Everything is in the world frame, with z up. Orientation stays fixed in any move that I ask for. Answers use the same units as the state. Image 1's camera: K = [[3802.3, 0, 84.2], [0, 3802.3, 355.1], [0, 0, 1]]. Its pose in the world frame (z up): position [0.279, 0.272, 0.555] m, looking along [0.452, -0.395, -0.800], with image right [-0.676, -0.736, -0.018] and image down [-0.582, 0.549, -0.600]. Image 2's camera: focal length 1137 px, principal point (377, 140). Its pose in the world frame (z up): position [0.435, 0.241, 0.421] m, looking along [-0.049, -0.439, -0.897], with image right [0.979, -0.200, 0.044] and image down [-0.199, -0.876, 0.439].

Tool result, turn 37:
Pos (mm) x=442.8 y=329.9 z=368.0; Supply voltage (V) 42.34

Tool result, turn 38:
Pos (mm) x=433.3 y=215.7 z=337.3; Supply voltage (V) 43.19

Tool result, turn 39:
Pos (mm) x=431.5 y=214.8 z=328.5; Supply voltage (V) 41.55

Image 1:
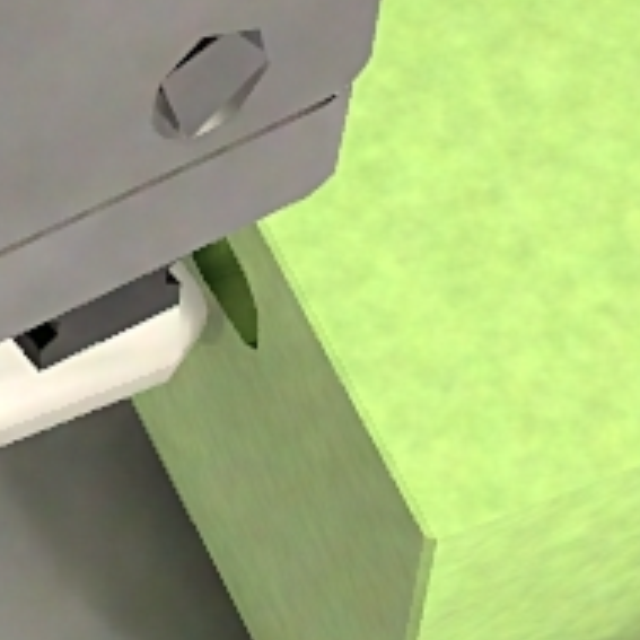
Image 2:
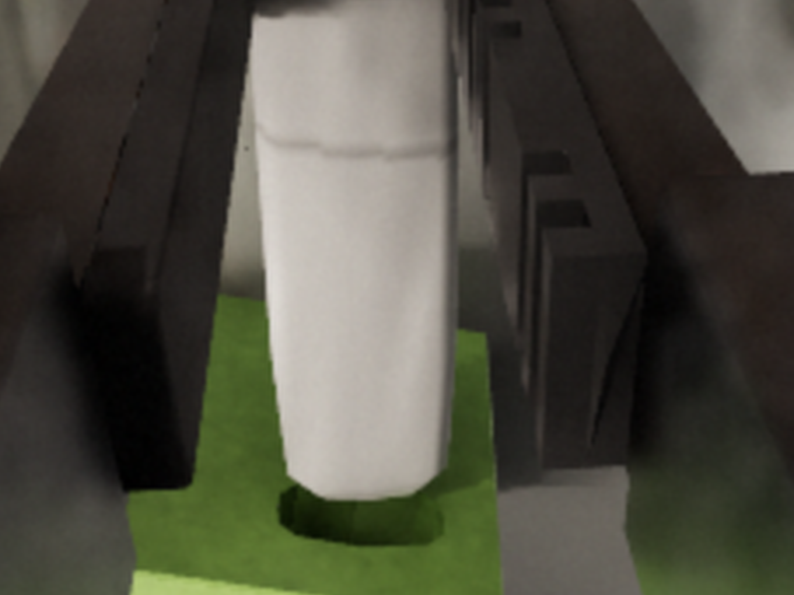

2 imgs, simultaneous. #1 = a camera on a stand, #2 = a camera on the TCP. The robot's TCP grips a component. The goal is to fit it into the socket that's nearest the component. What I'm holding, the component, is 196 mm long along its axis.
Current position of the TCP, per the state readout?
x=431.5 y=214.8 z=328.5
